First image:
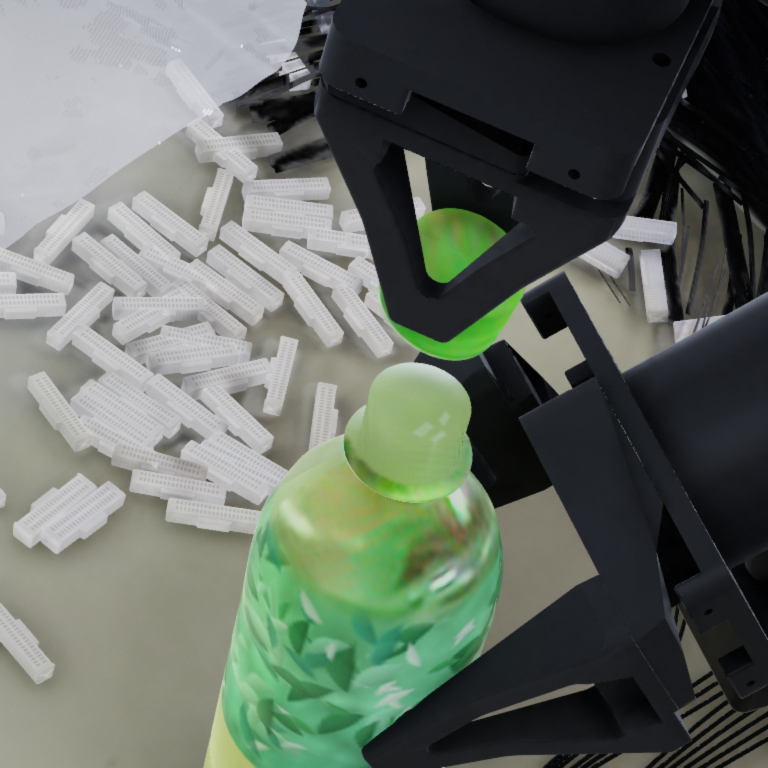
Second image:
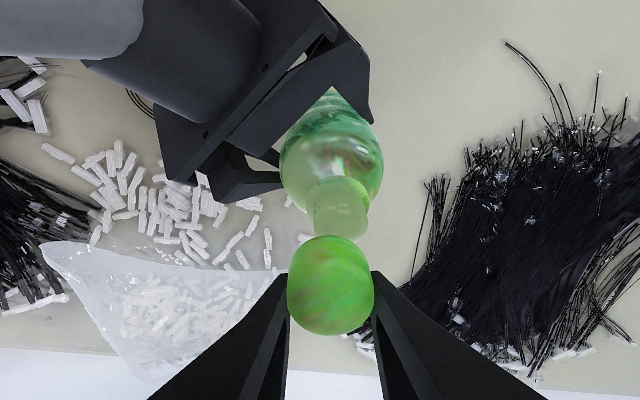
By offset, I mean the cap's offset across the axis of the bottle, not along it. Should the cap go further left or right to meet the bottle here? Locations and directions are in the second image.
right
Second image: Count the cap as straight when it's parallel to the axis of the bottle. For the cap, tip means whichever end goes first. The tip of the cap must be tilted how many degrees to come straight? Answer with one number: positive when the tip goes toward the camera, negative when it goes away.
+13°
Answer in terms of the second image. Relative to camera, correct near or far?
Near
